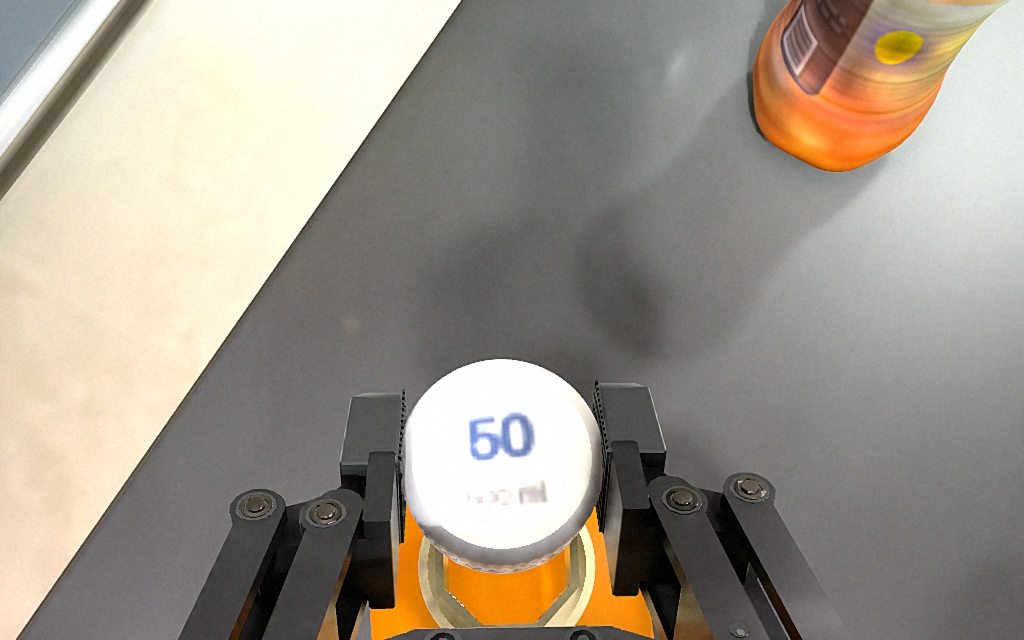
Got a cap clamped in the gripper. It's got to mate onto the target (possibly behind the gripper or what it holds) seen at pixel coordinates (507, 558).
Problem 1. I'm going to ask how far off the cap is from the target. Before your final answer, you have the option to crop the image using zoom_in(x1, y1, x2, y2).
zoom_in(200, 130, 710, 640)
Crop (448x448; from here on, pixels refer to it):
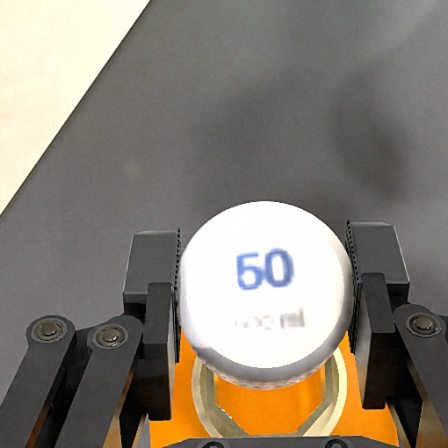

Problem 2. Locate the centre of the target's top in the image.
[269, 376]

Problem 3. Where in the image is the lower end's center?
[264, 304]

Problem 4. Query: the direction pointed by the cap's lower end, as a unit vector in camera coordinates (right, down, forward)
[-0.02, 0.29, 0.96]

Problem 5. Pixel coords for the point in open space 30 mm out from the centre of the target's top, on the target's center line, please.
[269, 364]

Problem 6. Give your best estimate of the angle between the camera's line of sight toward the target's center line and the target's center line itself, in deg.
4

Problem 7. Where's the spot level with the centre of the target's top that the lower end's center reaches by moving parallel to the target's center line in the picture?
[264, 308]

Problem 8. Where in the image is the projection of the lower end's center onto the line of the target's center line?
[269, 374]

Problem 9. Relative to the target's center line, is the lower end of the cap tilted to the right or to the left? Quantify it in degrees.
1 deg left

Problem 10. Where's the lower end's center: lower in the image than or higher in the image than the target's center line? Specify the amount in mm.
13 mm higher

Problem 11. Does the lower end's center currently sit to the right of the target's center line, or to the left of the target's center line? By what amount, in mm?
1 mm left

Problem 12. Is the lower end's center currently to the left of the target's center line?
yes
